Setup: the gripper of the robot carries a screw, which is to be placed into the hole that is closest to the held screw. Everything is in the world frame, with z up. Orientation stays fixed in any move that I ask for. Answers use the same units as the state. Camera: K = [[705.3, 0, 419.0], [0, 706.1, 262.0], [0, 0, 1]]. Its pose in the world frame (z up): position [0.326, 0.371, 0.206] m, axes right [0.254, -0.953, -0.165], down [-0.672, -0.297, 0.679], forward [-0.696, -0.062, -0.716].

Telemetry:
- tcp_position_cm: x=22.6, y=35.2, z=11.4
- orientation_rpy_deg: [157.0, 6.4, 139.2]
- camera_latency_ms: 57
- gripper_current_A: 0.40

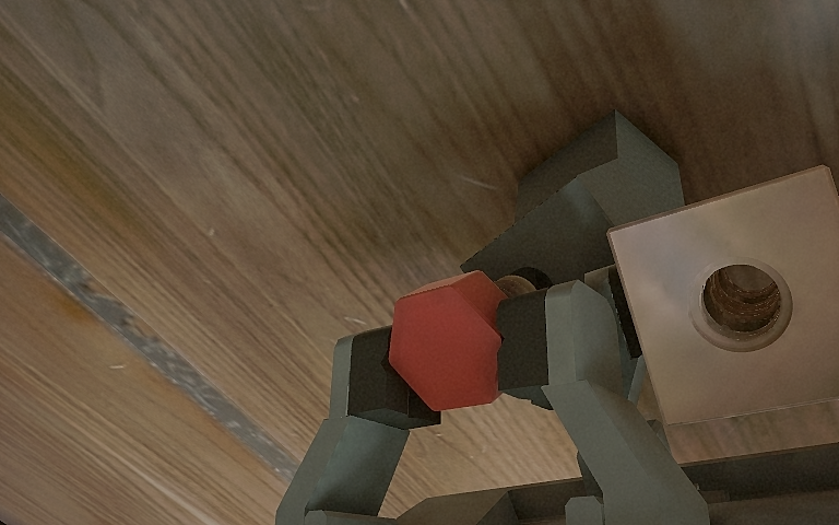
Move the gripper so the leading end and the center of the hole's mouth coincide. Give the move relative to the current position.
x=-0.8, y=-0.6, z=-1.2

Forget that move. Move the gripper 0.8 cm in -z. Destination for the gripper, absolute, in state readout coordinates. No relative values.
x=22.6, y=35.2, z=10.6
